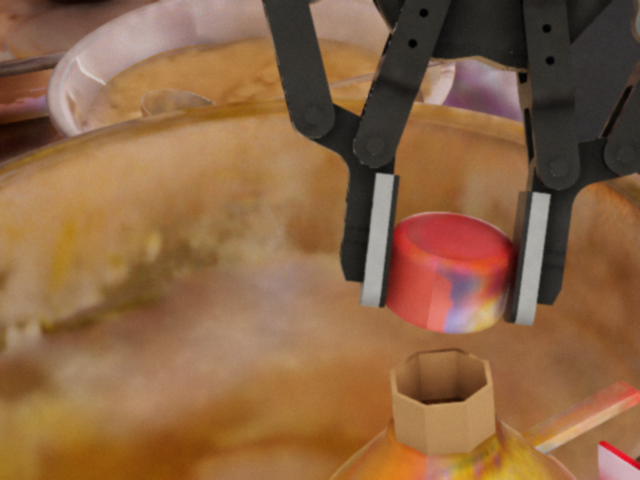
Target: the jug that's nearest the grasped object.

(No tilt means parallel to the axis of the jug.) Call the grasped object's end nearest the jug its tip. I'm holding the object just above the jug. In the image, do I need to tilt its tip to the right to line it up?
Yes
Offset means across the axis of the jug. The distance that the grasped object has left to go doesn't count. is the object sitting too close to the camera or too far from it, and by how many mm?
too far from the camera, 23.9 mm
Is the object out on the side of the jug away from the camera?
Yes
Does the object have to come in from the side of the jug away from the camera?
Yes
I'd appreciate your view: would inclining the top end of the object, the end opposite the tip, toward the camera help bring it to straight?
Yes
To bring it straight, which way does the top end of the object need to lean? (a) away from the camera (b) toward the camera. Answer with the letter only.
b
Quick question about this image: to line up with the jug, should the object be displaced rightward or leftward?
It should be displaced leftward.
